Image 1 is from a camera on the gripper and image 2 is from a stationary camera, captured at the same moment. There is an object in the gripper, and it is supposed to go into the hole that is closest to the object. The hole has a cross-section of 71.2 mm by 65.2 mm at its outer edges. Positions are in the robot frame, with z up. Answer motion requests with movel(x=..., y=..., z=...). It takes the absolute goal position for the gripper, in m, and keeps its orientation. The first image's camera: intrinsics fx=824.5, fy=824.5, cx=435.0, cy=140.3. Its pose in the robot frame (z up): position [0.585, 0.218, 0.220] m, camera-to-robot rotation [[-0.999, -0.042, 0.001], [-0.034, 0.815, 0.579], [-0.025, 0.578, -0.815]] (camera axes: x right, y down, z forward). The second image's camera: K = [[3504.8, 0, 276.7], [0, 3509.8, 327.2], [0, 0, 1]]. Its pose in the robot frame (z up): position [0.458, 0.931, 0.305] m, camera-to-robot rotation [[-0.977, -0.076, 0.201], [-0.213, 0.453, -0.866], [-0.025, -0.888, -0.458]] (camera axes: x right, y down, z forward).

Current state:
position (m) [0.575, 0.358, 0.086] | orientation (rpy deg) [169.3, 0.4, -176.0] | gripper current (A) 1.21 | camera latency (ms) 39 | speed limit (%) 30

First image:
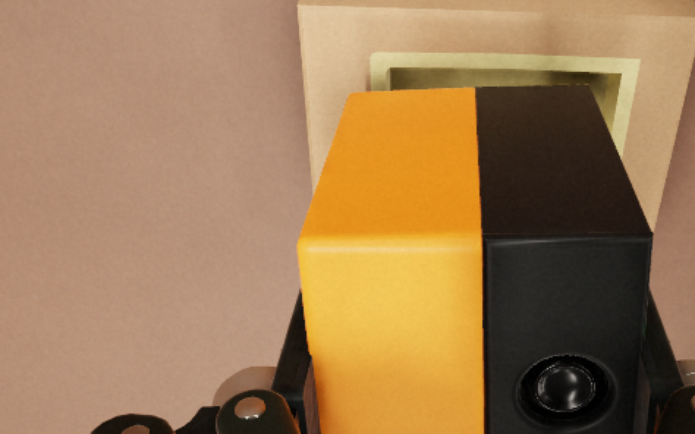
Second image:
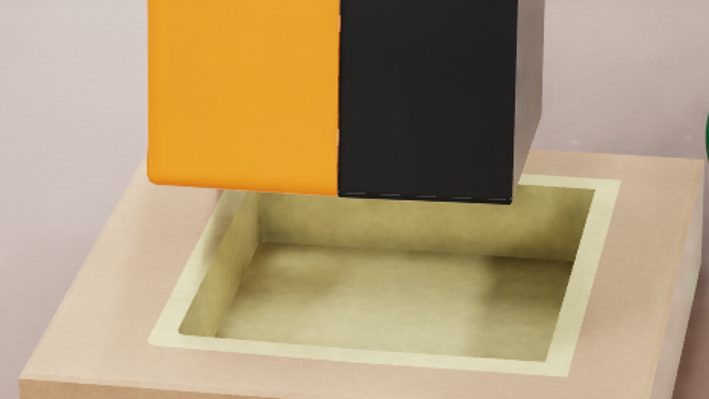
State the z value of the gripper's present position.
0.086
